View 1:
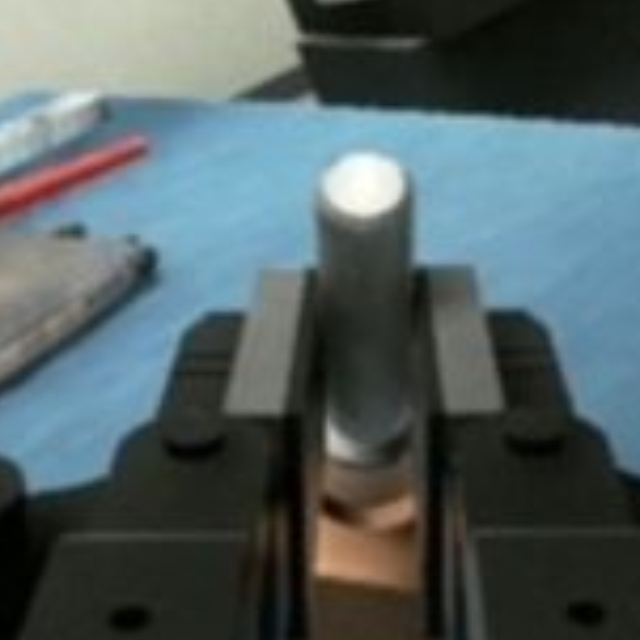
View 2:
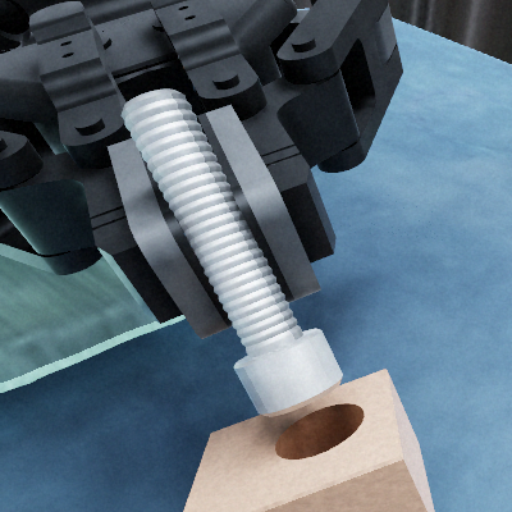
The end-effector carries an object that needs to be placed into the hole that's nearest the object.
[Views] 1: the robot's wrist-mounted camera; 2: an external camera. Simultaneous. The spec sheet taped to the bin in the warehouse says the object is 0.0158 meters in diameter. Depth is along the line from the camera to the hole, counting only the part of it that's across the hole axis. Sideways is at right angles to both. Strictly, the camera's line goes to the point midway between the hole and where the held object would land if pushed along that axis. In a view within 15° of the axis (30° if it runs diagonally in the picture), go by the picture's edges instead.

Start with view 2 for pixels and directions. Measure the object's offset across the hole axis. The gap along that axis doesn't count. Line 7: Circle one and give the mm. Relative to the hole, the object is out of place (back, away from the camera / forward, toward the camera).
Back, away from the camera, 1.9 mm
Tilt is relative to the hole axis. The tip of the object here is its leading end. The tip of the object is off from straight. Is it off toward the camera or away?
toward
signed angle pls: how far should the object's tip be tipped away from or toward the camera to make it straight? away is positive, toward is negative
+11.9°
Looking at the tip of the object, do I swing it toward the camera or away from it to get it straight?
Away
